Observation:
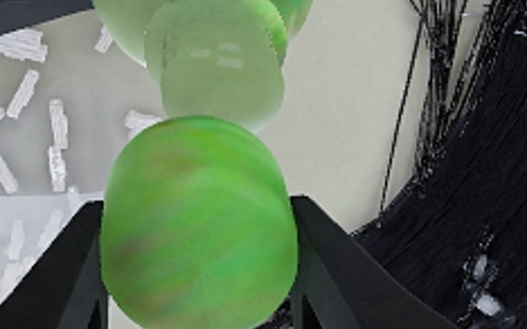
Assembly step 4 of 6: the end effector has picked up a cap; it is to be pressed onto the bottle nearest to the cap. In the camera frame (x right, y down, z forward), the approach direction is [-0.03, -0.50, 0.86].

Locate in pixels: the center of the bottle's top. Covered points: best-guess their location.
[223, 93]
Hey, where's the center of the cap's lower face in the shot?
[195, 194]
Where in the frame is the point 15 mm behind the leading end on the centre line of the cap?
[198, 246]
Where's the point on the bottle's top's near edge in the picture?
[218, 40]
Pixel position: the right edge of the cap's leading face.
[283, 185]
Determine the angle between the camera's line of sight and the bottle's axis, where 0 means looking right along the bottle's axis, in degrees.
35°
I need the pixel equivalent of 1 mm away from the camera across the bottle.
4.2
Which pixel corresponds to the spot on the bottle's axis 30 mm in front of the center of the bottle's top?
[239, 201]
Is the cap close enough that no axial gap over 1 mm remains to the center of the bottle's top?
no
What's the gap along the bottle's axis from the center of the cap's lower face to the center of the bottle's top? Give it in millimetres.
24.4 mm
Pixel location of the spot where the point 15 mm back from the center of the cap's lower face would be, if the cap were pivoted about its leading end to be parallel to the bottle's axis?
[200, 263]
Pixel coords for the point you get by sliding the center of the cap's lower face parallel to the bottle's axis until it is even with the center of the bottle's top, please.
[188, 109]
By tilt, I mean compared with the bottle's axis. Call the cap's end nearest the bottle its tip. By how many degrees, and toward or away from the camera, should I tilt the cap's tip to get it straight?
13 degrees, toward the camera.
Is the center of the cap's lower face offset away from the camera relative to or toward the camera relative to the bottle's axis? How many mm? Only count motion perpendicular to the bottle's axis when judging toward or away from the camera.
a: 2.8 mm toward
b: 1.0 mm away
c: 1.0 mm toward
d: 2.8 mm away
d
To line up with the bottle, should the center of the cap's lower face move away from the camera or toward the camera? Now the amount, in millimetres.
toward, 2.8 mm
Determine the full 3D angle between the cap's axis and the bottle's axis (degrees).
13°
